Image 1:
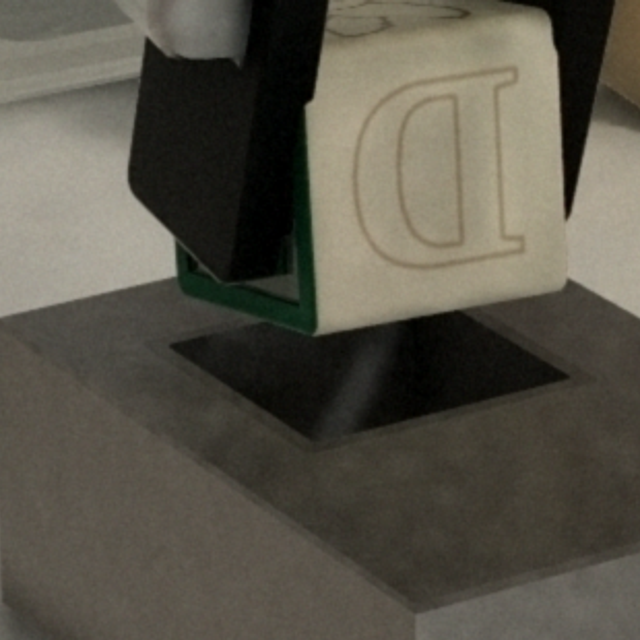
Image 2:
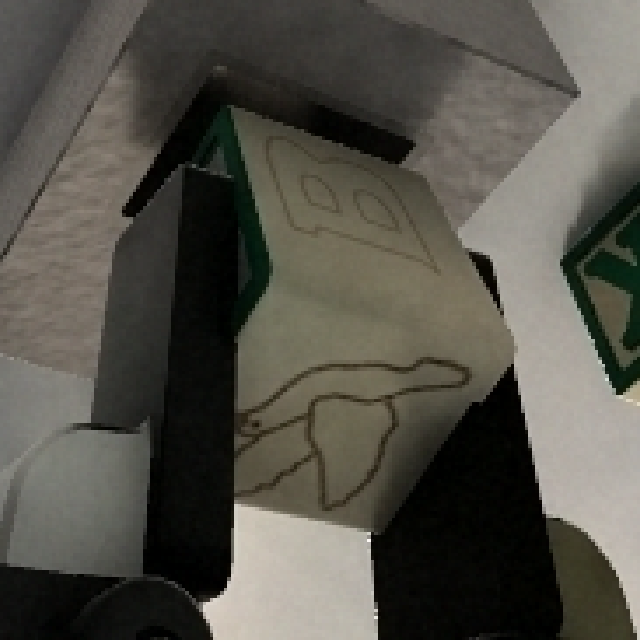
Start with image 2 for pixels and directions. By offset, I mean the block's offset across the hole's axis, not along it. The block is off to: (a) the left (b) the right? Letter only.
b

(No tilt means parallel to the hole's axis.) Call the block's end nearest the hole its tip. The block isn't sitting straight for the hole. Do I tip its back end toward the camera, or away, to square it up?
Away

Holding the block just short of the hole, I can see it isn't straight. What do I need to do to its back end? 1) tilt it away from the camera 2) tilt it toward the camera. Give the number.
1

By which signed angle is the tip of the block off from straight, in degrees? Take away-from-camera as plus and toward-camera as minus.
+7.0°

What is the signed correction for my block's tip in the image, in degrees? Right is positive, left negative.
7.8°

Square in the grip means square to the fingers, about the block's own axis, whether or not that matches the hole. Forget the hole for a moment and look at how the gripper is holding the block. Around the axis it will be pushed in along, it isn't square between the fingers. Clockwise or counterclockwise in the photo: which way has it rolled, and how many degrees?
clockwise, 1.6 degrees

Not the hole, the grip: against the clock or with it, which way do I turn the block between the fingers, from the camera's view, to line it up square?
against
